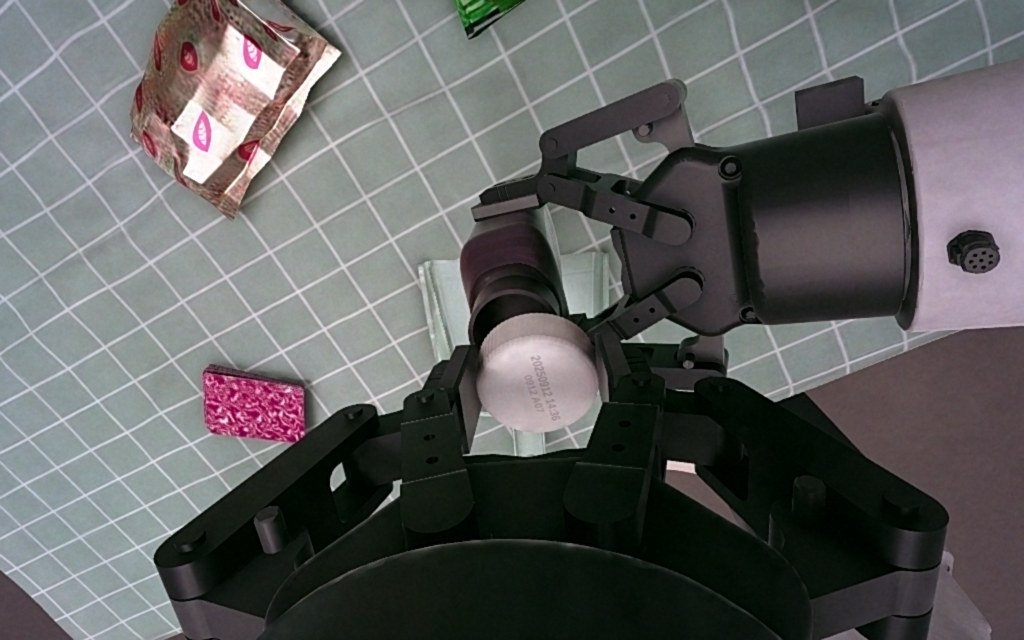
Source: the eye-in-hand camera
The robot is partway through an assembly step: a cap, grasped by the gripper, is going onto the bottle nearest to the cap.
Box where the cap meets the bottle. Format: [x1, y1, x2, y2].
[400, 230, 670, 500]
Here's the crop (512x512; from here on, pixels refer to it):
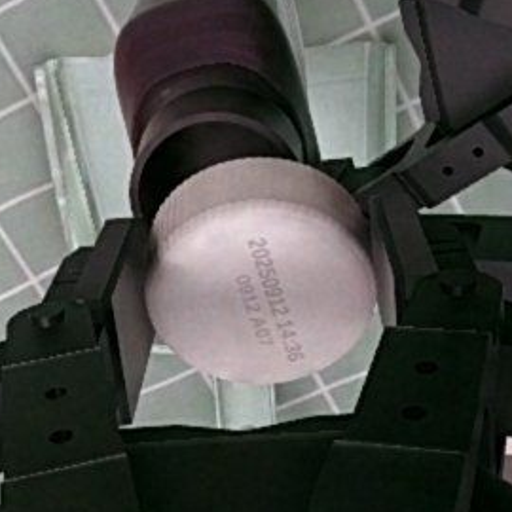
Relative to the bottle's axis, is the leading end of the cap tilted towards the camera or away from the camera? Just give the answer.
Towards
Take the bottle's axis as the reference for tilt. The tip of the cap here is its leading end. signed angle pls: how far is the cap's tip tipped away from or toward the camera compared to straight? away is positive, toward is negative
-11°
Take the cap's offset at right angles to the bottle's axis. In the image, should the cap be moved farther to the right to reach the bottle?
No
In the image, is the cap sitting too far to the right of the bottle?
Yes
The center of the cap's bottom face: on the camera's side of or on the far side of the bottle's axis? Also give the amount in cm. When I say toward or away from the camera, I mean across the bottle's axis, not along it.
0.57 cm to the far side
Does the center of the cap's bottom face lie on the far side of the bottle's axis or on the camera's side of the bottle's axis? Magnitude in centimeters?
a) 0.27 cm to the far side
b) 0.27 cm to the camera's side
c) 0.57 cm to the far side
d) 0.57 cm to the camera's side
c
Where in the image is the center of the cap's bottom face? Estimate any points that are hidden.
(259, 249)
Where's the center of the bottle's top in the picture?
(216, 196)
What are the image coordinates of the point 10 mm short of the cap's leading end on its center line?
(260, 283)
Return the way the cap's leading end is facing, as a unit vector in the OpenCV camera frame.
[0.02, -0.54, 0.84]
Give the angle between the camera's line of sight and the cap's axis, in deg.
37
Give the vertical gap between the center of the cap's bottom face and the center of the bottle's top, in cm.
1.08
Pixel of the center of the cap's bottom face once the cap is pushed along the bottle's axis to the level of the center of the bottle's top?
(259, 224)
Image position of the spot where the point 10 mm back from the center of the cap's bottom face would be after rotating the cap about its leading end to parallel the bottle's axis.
(259, 274)
